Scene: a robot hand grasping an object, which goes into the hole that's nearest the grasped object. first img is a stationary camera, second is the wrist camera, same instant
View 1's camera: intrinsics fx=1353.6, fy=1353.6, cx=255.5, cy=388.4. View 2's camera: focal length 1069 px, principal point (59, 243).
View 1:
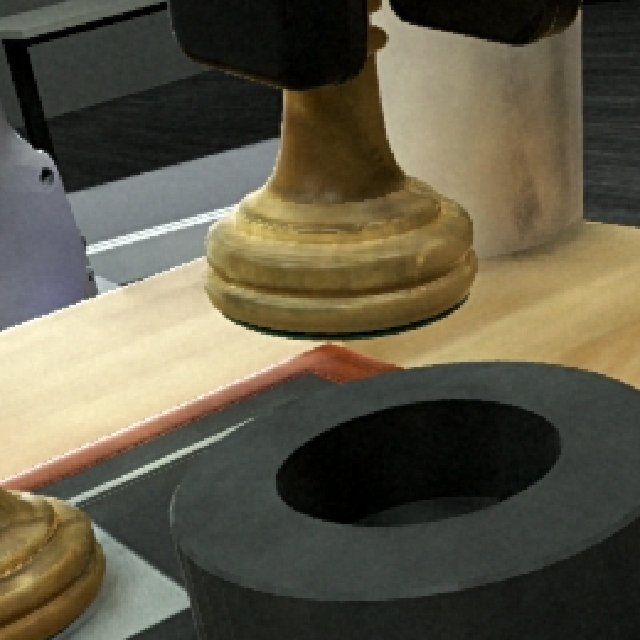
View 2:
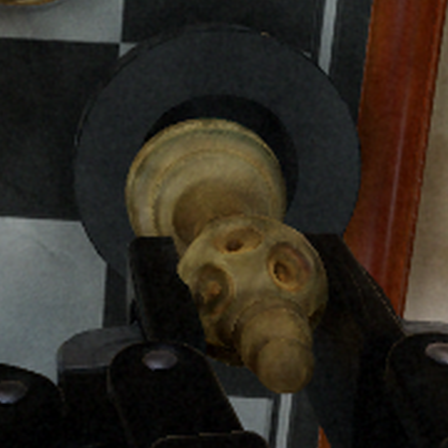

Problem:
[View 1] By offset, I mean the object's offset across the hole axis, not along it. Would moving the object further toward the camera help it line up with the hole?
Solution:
No
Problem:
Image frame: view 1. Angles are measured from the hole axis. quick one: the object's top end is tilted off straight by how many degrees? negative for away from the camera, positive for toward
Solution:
+4°
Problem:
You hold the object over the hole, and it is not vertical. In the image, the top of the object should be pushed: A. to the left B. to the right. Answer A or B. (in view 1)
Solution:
A
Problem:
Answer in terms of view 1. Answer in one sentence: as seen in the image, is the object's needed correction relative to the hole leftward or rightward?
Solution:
Its needed correction is rightward.
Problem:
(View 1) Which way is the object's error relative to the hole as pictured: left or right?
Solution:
Left
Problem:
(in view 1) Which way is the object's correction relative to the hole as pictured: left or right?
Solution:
Right
